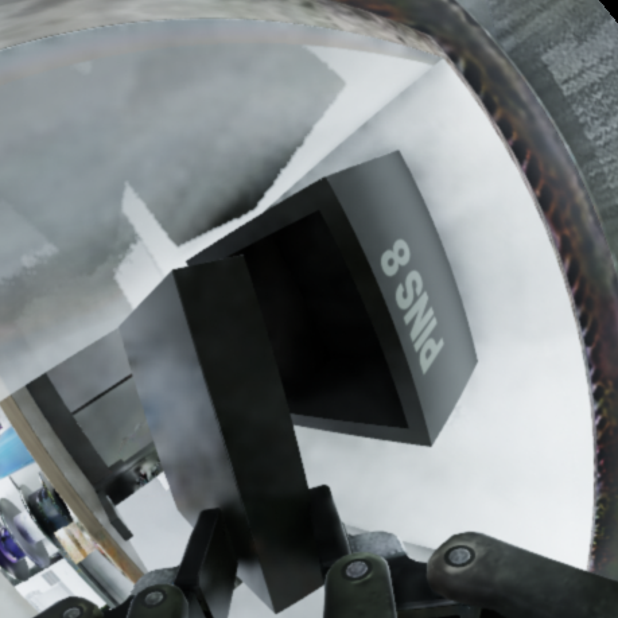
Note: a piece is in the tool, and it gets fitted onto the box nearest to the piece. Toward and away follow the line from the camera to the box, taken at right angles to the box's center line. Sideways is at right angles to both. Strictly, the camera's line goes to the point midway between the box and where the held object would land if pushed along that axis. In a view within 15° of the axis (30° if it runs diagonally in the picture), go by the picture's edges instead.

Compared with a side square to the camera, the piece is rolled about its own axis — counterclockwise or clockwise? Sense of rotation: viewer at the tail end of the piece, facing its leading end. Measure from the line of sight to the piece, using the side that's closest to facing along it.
Clockwise
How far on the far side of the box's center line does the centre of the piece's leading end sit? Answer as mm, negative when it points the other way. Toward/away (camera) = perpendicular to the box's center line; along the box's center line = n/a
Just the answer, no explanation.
10
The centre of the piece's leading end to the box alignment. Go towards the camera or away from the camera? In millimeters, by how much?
10 mm towards
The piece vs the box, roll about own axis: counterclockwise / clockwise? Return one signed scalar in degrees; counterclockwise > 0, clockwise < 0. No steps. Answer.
3
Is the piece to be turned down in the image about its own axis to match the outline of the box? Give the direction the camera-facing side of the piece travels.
Yes
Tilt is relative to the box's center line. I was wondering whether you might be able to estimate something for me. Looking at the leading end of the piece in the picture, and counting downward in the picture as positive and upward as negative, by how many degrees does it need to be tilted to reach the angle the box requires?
-16°
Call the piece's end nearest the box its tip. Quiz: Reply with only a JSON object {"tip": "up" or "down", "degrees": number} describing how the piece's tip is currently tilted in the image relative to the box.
{"tip": "down", "degrees": 16}
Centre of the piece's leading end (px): (220,422)
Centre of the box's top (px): (294,339)
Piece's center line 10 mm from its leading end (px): (197,431)
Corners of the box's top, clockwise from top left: (186,262), (324,176), (432,447), (273,422)
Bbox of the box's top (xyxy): [186, 176, 432, 447]
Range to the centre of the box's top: 14.9 cm
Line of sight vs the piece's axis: 70°
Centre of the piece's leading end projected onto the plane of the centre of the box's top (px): (294,361)
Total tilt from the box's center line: 16°
